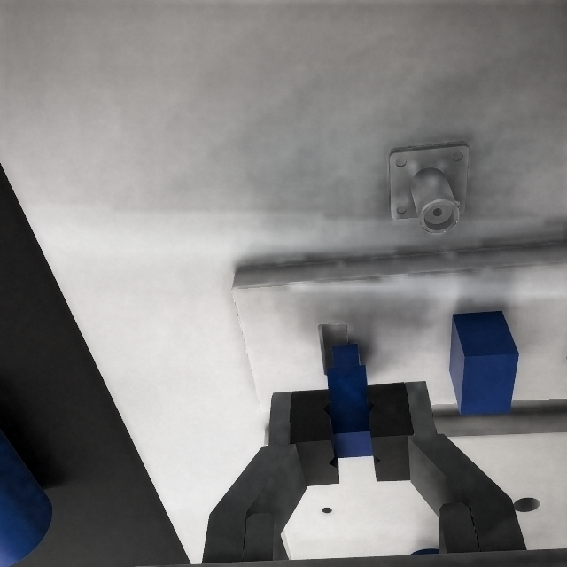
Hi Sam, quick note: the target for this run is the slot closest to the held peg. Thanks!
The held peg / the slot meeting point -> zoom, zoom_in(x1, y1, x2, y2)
zoom_in(240, 270, 460, 490)
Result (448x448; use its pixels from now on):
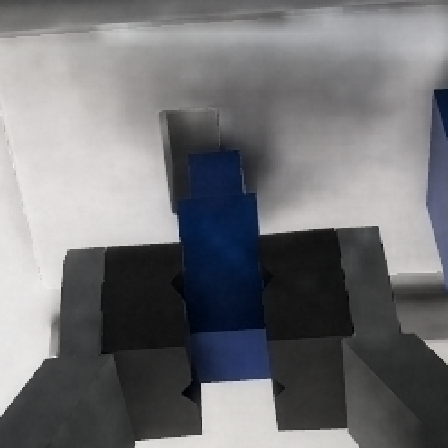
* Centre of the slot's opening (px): (193, 163)
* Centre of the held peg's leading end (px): (221, 200)
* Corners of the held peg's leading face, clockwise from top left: (188, 154), (239, 149), (251, 244), (204, 247)
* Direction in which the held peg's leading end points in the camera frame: [0.04, -0.61, 0.79]
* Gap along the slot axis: 3 mm
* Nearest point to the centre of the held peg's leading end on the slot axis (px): (193, 177)
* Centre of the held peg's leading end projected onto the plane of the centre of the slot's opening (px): (220, 186)
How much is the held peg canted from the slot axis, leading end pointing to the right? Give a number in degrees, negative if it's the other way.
-1
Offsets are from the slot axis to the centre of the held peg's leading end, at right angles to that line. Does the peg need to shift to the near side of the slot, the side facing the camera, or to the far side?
near
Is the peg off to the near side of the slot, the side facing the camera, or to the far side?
far
